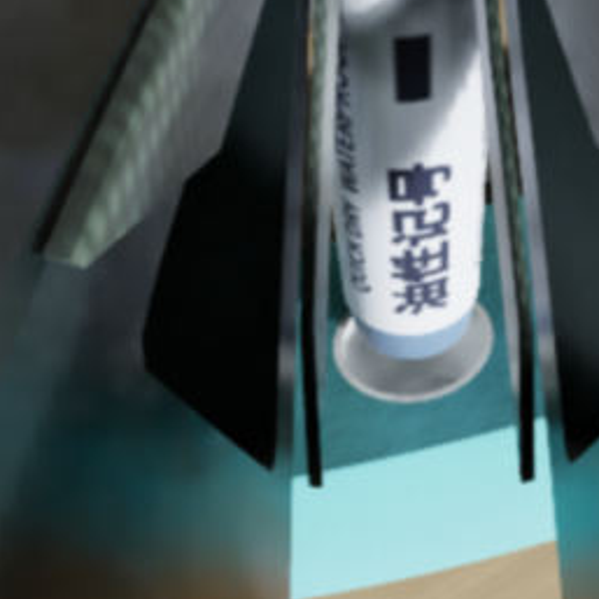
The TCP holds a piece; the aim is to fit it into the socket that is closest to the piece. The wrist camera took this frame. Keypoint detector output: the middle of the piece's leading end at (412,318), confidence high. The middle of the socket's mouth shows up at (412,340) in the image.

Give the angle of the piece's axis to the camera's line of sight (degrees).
32°

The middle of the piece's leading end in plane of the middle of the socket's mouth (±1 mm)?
Yes

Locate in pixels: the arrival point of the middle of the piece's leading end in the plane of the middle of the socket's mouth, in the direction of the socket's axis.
(413,321)

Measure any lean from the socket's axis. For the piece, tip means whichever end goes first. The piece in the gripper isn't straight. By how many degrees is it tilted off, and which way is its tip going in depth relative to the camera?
2°, tip away from the camera

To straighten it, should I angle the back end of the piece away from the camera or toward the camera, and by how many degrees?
Away from the camera, 2 degrees

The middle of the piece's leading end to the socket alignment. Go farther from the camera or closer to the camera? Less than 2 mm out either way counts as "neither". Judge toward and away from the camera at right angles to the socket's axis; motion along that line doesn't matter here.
Closer

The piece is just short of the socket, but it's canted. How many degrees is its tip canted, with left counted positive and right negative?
+5°

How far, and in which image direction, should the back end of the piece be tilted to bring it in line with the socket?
5° to the left
